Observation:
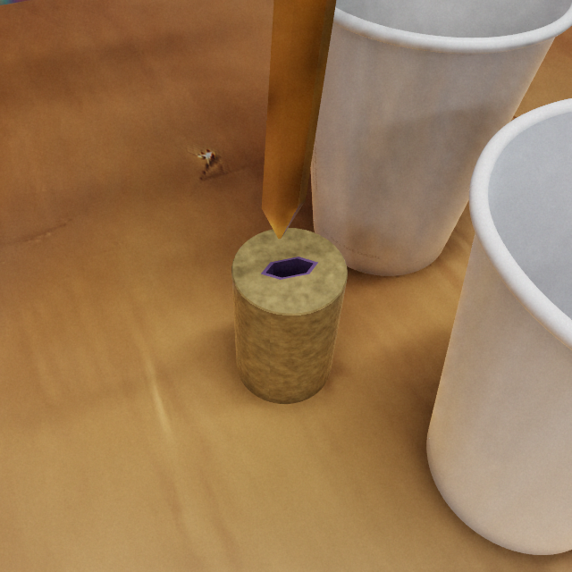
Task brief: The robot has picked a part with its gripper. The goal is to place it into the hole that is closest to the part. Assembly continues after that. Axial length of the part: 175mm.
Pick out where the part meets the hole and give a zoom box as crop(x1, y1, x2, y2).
crop(170, 130, 390, 350)
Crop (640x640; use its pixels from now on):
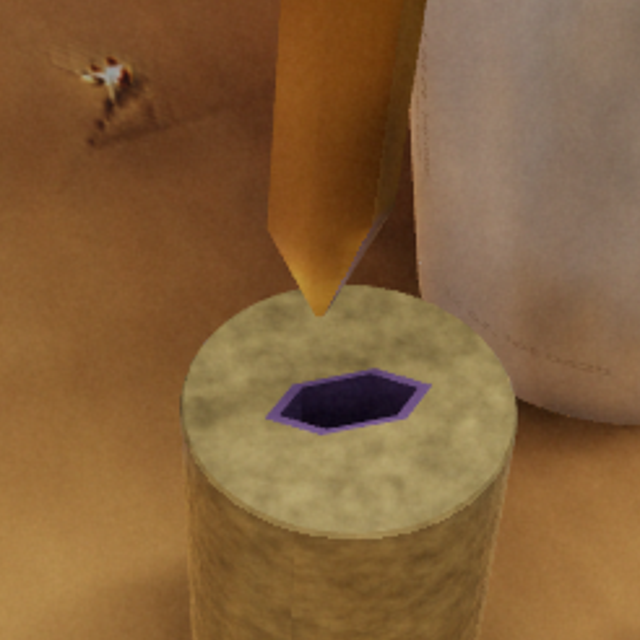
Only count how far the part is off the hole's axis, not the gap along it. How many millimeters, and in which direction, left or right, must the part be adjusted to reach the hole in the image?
3.4 mm, right
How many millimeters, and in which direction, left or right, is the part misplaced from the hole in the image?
3.4 mm, left
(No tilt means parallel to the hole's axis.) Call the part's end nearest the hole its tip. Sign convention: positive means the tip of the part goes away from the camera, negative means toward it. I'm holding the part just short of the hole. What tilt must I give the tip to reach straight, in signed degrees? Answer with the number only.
-8
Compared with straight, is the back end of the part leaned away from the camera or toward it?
Toward the camera
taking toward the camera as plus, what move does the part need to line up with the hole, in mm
+2.3 mm
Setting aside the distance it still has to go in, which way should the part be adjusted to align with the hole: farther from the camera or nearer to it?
Nearer
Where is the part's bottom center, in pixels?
[320, 315]
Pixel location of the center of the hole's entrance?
[349, 401]
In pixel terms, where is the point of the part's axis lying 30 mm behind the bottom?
[343, 105]
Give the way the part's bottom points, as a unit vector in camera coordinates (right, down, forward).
[-0.07, 0.53, 0.84]
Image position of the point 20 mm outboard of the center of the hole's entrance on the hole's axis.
[357, 261]
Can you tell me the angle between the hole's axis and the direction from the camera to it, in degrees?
42°
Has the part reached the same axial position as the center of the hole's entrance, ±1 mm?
no
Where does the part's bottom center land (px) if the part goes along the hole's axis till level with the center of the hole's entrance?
[317, 383]
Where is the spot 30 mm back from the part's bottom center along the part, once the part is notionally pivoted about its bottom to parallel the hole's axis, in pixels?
[329, 73]
